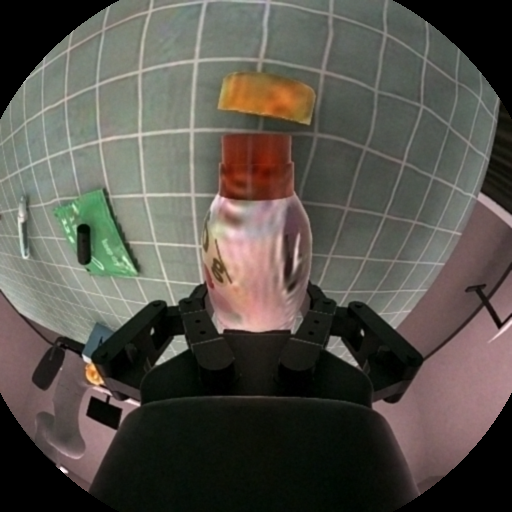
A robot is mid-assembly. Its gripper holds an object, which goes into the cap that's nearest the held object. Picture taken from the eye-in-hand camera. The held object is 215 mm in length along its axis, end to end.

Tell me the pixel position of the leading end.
(256, 134)
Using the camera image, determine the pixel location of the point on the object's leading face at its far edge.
(257, 136)
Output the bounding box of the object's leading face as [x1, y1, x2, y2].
[221, 132, 291, 136]
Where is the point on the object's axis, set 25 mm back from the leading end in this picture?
(257, 181)
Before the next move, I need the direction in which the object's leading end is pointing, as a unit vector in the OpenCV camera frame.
[-0.01, -0.86, -0.52]
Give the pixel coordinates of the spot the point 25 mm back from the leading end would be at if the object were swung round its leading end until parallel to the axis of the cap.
(248, 179)
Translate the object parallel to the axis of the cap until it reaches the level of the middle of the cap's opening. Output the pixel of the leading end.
(260, 114)
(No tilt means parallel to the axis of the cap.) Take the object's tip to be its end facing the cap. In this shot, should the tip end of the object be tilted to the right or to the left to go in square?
It should be tilted to the right.
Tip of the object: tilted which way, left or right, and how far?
10° to the left
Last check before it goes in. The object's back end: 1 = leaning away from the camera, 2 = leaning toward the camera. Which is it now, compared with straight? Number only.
2
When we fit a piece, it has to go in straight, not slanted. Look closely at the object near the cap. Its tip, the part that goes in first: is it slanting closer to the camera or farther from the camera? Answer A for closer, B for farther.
B
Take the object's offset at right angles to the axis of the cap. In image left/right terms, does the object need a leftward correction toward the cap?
No
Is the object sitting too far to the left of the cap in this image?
Yes
